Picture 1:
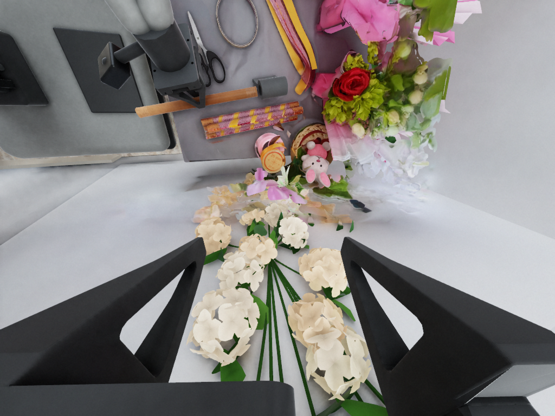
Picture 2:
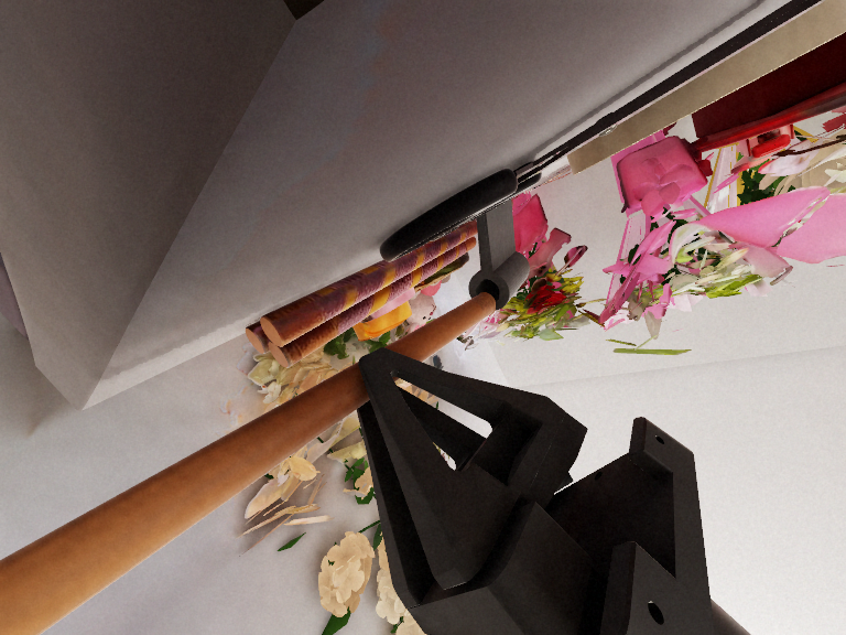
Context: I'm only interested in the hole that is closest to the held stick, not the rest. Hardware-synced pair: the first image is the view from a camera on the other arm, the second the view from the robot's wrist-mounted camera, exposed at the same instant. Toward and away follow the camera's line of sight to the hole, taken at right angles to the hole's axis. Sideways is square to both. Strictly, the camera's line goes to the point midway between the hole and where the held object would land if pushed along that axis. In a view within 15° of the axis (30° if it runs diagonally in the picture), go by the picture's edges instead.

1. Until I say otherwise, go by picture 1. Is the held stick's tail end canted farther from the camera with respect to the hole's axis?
Yes
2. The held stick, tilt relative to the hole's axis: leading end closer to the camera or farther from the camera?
Closer
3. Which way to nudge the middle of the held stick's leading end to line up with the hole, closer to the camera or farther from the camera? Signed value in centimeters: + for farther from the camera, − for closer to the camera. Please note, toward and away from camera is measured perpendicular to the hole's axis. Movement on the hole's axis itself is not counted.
0.67
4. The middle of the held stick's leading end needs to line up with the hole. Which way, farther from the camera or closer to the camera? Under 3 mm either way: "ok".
Farther
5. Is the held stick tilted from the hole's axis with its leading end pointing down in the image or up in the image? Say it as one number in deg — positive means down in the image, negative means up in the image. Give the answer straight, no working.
0
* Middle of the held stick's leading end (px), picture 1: (257, 91)
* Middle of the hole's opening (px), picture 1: (260, 90)
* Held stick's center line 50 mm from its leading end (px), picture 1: (233, 95)
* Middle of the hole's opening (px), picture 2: (487, 291)
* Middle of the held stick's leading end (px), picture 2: (485, 303)
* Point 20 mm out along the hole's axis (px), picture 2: (477, 301)
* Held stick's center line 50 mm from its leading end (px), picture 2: (451, 325)
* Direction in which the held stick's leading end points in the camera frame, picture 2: [0.62, -0.32, 0.71]
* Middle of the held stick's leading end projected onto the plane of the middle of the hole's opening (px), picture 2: (489, 299)
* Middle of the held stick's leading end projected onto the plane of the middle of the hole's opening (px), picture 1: (260, 90)
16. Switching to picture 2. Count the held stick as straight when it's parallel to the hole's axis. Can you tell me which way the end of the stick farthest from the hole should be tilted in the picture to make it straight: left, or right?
Right
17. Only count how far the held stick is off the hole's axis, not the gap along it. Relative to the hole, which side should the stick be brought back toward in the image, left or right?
Left
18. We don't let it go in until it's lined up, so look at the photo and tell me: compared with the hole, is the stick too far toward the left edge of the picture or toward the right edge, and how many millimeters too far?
Toward the right edge, 5.4 mm
